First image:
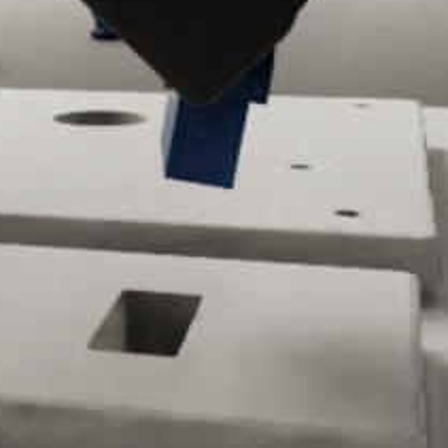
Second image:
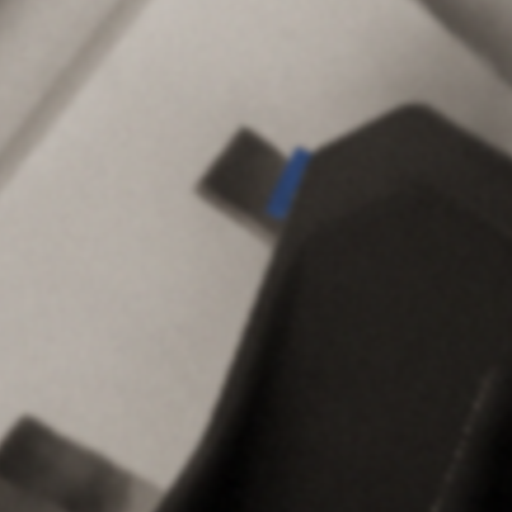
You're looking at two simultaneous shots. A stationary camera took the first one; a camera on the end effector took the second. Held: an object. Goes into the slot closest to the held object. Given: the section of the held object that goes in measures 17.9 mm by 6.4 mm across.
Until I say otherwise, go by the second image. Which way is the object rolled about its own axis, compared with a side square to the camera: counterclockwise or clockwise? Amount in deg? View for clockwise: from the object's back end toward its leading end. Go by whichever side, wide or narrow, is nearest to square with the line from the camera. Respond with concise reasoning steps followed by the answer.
Across its leading end, its midline runs from (342, 245) to (370, 181)
Square to the camera, that would run from (343, 246) to (369, 181)
So it's rolled about 2° clockwise
Answer: clockwise, 2°
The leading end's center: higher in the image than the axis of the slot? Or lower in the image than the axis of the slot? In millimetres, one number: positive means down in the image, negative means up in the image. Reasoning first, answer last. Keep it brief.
Leading end at (356, 213), slot at (290, 209)
Gap along the axis ≈ 15.6 mm
Pushed straight in, it lands at (294, 162)
Its miss has a component of 46.0 px up in the image
Scale that way ≈ 9.22 px/mm
Offset = 46.0 / 9.22 = 5.0 mm
Answer: -5.0
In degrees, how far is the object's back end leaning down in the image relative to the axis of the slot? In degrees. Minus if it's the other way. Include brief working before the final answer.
Leading end at (356, 213)
10 mm back along its center line: (416, 238)
If it were straight, that would be at (404, 253)
The difference has a component of 13.0 px up in the image
At about 11.12 px/mm, that's 13.0 / 11.12 = 1.2 mm
Its back end leans asin(1.2 / 10) = 7° that way, so its leading end points down in the image
Answer: -7
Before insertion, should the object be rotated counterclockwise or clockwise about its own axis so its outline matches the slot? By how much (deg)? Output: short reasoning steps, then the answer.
Across its leading end, its midline runs from (342, 245) to (370, 181)
Matched to the slot, that would run from (338, 243) to (374, 184)
So it's rolled about 10° counterclockwise
Answer: clockwise, 10°
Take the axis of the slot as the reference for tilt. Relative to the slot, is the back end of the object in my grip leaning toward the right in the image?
Yes
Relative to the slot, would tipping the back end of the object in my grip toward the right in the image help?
No
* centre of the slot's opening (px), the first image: (148, 319)
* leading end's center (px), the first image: (194, 162)
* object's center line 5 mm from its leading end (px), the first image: (202, 114)
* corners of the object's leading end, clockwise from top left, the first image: (160, 138), (220, 148), (233, 190), (164, 179)
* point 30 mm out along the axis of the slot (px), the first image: (148, 20)
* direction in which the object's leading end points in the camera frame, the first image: [-0.12, 0.97, 0.19]
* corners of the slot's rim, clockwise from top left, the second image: (243, 122), (381, 226), (334, 290), (192, 190)
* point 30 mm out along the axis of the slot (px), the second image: (422, 331)
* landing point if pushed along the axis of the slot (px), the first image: (193, 314)
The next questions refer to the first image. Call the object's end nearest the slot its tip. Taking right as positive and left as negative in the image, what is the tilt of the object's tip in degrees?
-9°
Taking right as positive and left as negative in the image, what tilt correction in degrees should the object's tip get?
9°
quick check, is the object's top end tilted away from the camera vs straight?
no
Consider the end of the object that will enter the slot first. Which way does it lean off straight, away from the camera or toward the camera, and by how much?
Away from the camera, 2°
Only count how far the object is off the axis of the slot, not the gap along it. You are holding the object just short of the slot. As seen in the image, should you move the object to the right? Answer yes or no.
No
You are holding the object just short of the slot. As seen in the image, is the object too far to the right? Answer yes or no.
Yes
